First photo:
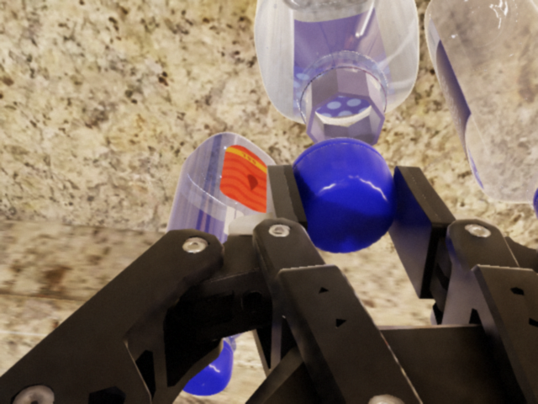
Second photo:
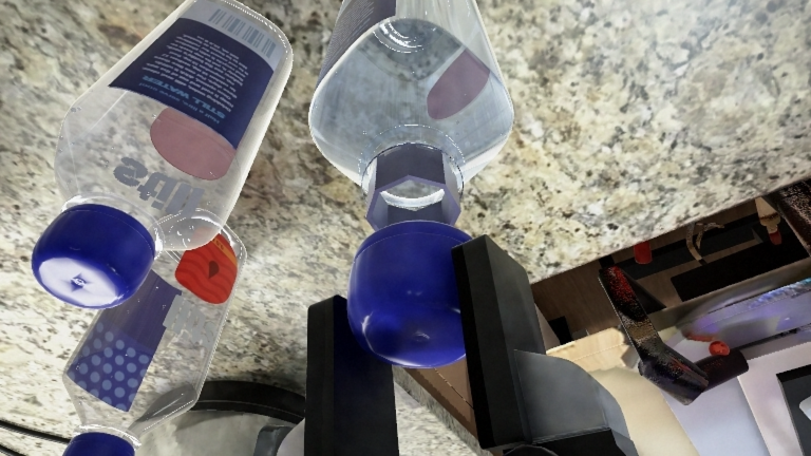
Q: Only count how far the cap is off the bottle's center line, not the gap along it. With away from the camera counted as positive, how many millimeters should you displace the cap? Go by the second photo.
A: 4.8 mm
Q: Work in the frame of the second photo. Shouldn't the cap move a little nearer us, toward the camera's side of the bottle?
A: No
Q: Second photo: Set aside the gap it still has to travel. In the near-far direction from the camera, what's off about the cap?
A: It's too near the camera.
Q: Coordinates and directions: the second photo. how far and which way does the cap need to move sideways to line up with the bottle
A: 1.5 mm left
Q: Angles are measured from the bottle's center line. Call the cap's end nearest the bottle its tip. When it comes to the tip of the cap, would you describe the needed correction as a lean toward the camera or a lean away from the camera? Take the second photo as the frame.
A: Away
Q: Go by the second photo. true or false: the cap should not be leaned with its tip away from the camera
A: false
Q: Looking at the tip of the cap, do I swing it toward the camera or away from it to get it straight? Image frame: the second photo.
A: Away
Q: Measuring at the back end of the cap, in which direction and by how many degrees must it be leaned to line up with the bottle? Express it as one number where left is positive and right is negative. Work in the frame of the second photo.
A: -2°
